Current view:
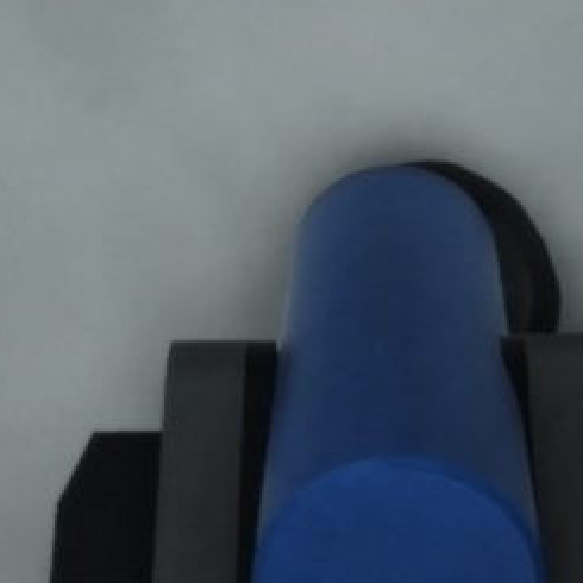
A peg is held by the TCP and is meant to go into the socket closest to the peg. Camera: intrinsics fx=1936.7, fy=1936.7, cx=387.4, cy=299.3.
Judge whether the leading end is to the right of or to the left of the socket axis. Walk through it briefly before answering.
Leading end at (393,260), socket at (424,293)
Gap along the axis ≈ 4.2 mm
Pushed straight in, it lands at (406,249)
Its miss has a component of 19.0 px left
Scale that way ≈ 12.16 px/mm
Offset = 19.0 / 12.16 = 1.6 mm
So: Left
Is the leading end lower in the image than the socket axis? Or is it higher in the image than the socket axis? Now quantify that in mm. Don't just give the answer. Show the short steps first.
Leading end at (393,260), socket at (424,293)
Gap along the axis ≈ 4.2 mm
Pushed straight in, it lands at (406,249)
Its miss has a component of 42.8 px toward the top of the picture
Scale that way ≈ 12.12 px/mm
Offset = 42.8 / 12.12 = 3.5 mm
So: 3.5 mm higher
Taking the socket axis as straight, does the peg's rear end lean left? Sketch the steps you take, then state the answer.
Leading end at (393,260)
30 mm back along its center line: (393,428)
If it were straight, that would be at (283,362)
The difference has a component of 105.2 px right
At about 15.21 px/mm, that's 105.2 / 15.21 = 6.9 mm
Its rear end leans asin(6.9 / 30) = 13° that way, so its leading end points left
So: No
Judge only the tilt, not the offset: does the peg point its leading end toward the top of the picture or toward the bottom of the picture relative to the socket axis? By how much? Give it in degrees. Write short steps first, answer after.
Leading end at (393,260)
30 mm back along its center line: (393,428)
If it were straight, that would be at (283,362)
The difference has a component of 63.8 px toward the bottom of the picture
At about 15.05 px/mm, that's 63.8 / 15.05 = 4.2 mm
Its rear end leans asin(4.2 / 30) = 8° that way, so its leading end points toward the top of the picture
So: 8 deg up
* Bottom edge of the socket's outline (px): (424,397)
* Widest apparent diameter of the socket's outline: 217 px
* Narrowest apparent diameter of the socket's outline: 204 px
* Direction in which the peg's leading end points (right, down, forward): [0.00, -0.38, 0.93]
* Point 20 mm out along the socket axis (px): (363,358)
